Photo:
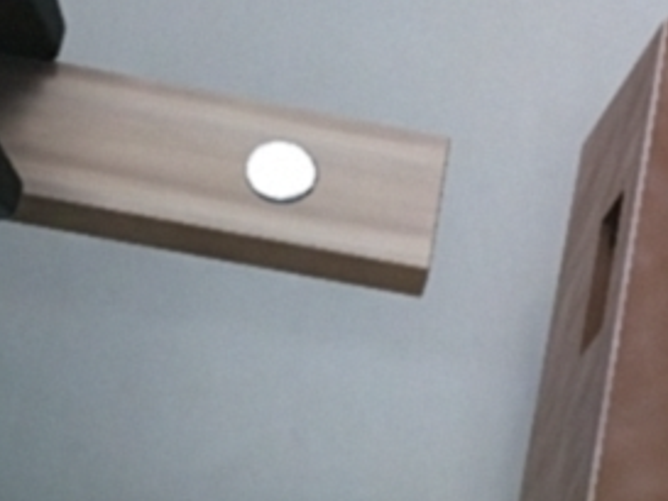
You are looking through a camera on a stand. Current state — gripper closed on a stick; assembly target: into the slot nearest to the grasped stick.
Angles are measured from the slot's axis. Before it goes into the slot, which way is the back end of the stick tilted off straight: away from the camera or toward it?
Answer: The back end is tilted 5° away from the camera.
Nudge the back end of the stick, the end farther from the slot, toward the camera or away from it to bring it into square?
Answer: Toward the camera
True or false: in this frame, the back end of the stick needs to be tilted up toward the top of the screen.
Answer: True
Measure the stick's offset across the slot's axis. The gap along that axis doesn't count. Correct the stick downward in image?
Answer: Yes
